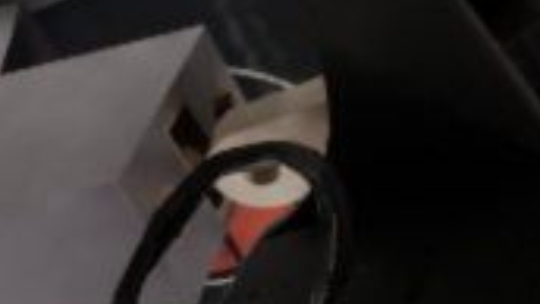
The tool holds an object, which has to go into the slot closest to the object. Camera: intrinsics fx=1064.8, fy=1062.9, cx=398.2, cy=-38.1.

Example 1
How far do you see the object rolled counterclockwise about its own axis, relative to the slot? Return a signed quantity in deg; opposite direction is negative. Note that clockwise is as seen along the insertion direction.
4
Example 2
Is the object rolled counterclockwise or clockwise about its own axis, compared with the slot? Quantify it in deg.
4° counterclockwise
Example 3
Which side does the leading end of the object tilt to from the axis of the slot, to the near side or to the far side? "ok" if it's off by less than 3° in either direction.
ok
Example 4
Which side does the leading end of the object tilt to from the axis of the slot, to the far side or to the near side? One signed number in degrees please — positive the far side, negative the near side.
-1
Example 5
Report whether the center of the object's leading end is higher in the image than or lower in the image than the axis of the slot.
Lower
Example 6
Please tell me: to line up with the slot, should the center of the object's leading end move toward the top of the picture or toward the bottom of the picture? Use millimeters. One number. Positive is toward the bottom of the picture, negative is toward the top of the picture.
-3
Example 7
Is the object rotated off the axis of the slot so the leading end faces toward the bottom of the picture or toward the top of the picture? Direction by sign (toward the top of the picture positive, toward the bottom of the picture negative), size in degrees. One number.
-9
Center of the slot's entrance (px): [201, 157]
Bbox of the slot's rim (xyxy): [168, 102, 230, 212]
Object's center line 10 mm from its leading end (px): [262, 155]
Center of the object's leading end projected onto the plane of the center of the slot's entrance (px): [204, 175]
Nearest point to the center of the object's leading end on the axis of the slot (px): [214, 154]
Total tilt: 9°
